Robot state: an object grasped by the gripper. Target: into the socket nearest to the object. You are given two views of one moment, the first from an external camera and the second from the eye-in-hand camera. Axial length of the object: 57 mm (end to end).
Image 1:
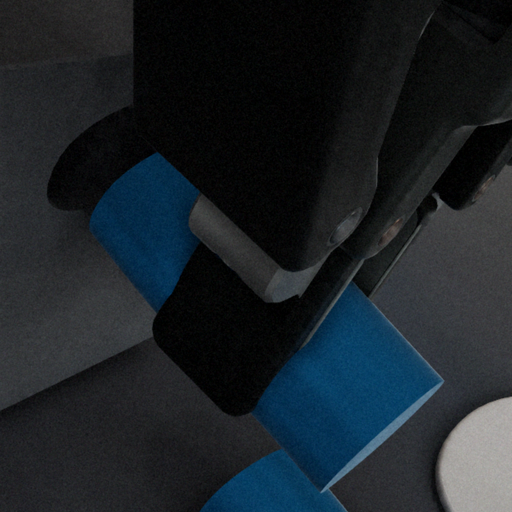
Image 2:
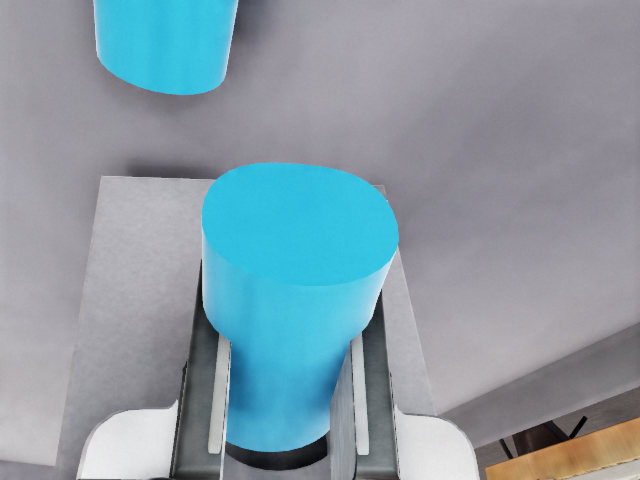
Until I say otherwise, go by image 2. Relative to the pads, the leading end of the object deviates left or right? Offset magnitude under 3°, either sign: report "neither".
neither
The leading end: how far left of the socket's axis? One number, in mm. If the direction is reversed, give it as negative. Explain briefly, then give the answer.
Leading end at (271, 396), socket at (279, 414)
Gap along the axis ≈ 8.1 mm
Pushed straight in, it lands at (267, 409)
Its miss has a component of 12.9 px left
Scale that way ≈ 4.34 px/mm
Offset = 12.9 / 4.34 = 3.0 mm
Answer: 3.0
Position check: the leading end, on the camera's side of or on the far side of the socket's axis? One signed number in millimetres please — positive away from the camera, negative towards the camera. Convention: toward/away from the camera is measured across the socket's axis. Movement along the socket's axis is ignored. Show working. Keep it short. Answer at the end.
Image 2: leading end at (271, 396), socket at (279, 414)
Image 1: leading end at (165, 186), socket at (126, 154)
Let g be the gap along the axis, d the offset away from image 2's camera, and s the offset to the right in image 2
s ≈ -3.0 mm
In image 2 it looks 2.9 mm out along the axis: 0.34 g + 0.94 d + 0.03 s = 2.9
In image 1 it looks 8.4 mm out along the axis: 0.88 g + 0.17 d - 0.45 s = 8.4
Solving: g = 8.0 mm, d = 0.3 mm
Answer: 0.3
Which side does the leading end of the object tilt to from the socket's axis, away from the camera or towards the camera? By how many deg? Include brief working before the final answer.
If it were straight, the object would be seen about 21° from end-on
It's seen about 26° from end-on
Its rear end leans 26 - 21 = 5° away from the camera, so its leading end points towards the camera
Answer: Towards, 5°
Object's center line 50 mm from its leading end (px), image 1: (352, 403)
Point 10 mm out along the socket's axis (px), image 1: (163, 191)
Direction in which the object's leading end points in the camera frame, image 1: [-0.67, -0.71, 0.22]
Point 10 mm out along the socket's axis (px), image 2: (285, 398)
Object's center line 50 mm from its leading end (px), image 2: (305, 252)
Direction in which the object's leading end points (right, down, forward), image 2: [-0.17, 0.65, 0.74]
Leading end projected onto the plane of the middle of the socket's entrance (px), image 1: (135, 156)
